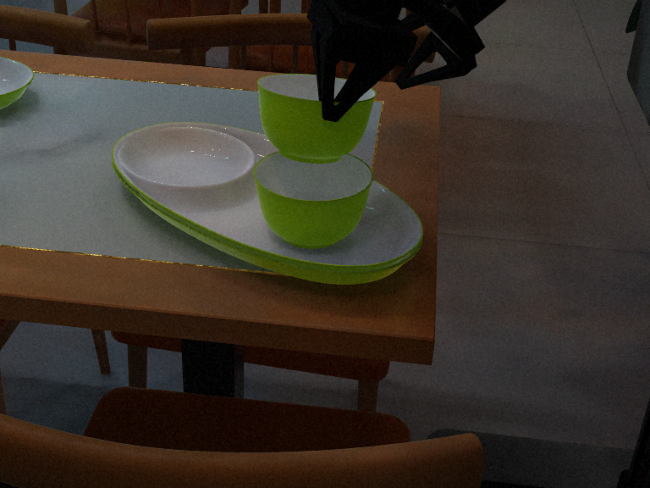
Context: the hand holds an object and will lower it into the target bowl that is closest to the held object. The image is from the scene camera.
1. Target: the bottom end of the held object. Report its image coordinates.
(310, 154)

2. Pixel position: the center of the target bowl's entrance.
(313, 172)

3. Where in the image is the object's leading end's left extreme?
(279, 151)

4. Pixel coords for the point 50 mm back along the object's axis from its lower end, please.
(315, 103)

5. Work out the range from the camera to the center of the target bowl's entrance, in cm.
87.2 cm

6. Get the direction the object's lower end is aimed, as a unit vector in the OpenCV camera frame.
[-0.10, 0.92, 0.37]

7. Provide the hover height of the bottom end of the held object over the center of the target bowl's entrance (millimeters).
5 mm

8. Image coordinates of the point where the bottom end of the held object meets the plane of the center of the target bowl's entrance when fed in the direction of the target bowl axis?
(310, 159)

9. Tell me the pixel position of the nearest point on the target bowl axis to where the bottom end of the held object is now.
(313, 167)

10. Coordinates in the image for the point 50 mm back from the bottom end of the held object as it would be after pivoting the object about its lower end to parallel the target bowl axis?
(312, 105)

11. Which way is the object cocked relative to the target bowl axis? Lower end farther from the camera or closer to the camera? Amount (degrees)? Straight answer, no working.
closer, 9°

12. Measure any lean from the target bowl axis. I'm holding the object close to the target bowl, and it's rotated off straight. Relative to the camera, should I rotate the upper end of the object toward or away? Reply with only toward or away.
toward

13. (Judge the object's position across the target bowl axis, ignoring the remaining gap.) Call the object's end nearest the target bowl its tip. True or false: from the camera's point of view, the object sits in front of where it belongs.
False

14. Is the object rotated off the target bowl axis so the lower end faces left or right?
left

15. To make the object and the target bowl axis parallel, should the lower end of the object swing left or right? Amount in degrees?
right, 3°
